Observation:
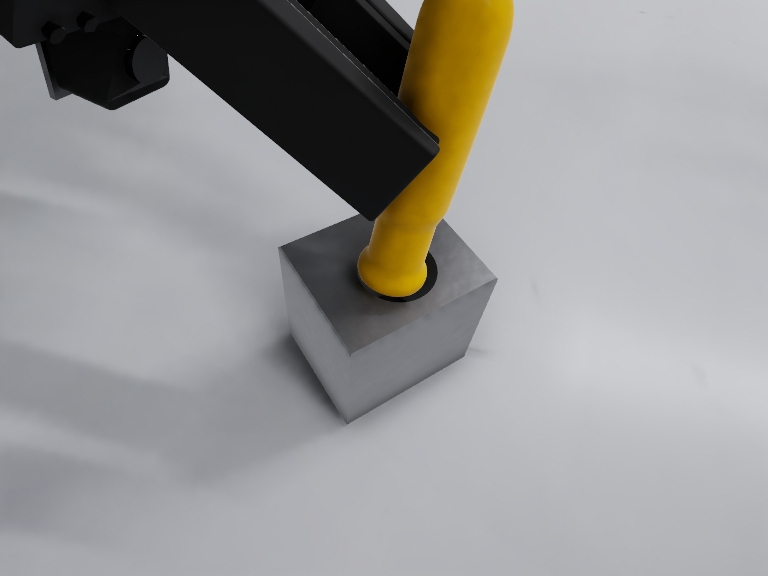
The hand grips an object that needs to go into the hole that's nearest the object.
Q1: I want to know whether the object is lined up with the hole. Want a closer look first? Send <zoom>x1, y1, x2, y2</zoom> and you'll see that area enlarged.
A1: <zoom>170, 0, 560, 390</zoom>
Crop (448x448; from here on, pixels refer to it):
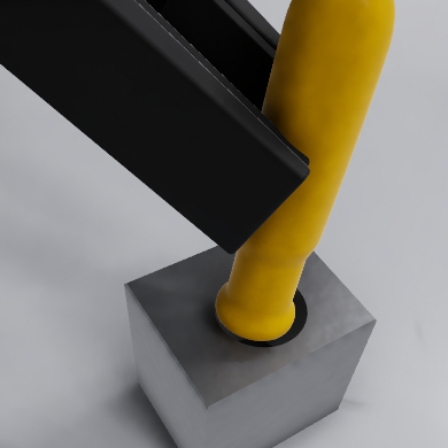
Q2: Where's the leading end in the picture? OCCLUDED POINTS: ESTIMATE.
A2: [253, 314]
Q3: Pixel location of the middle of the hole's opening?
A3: [260, 308]
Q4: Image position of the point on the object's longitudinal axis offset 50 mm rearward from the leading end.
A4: [310, 122]
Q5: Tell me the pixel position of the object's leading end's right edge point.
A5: [292, 323]
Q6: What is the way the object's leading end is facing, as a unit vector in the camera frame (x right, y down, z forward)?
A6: [-0.20, 0.68, 0.71]
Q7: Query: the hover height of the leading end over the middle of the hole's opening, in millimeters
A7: 2 mm
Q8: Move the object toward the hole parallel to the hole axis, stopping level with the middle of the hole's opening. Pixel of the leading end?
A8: [252, 320]
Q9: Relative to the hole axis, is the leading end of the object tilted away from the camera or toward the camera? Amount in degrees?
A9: toward, 9.2°
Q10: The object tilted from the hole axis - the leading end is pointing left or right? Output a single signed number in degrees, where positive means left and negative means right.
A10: 5.8
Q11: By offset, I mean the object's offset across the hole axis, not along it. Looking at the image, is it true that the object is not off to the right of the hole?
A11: Yes
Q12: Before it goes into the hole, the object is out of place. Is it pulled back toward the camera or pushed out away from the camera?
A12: Pulled back
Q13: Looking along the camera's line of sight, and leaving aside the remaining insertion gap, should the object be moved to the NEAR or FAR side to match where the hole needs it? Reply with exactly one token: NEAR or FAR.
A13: FAR
